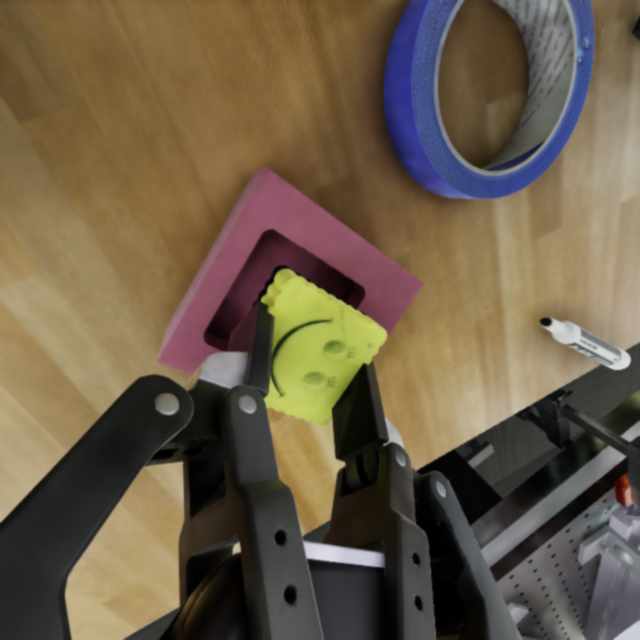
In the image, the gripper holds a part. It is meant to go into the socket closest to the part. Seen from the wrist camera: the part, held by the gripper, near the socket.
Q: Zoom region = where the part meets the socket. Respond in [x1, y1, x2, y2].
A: [110, 140, 430, 460]
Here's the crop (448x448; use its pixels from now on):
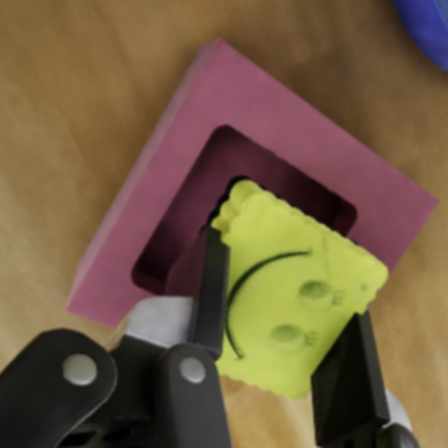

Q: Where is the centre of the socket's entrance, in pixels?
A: (250, 244)

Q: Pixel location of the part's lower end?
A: (261, 277)

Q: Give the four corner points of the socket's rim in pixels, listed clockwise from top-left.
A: (220, 118), (362, 210), (274, 344), (124, 281)

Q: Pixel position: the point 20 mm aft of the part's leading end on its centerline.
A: (279, 306)

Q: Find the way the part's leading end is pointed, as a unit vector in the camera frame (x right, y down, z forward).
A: [-0.32, -0.36, 0.88]

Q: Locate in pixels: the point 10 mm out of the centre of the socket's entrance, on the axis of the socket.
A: (258, 255)

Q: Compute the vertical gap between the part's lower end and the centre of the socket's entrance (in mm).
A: 4.5 mm

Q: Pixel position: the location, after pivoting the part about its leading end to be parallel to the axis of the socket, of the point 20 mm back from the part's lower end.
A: (278, 306)

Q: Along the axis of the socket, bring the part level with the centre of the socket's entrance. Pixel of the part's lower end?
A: (257, 271)

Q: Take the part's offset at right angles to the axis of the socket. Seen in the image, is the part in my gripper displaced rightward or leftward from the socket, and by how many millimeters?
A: Rightward, 2.0 mm

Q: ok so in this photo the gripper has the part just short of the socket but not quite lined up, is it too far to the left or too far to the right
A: too far to the right

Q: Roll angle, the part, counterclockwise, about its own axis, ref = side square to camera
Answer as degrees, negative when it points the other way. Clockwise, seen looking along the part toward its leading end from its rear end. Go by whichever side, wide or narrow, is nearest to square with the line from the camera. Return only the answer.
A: 29

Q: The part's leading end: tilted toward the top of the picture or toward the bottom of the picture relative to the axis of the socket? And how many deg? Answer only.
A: 0 deg

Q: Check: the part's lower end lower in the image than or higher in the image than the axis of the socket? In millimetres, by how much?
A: lower, 9.9 mm

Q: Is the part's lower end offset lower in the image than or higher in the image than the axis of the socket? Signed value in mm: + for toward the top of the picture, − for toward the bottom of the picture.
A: -9.9

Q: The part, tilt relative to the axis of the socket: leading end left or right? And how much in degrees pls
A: 0 deg
